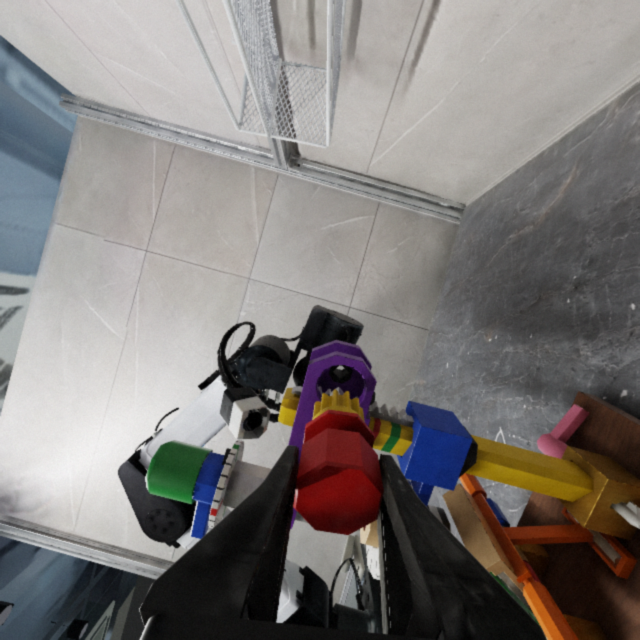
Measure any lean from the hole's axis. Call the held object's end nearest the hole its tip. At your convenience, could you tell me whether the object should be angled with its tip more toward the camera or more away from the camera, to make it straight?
Away
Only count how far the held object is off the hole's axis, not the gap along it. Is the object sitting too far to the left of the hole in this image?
Yes
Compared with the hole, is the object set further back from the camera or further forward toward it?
Further back
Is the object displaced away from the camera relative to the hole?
Yes
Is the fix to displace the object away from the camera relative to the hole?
No
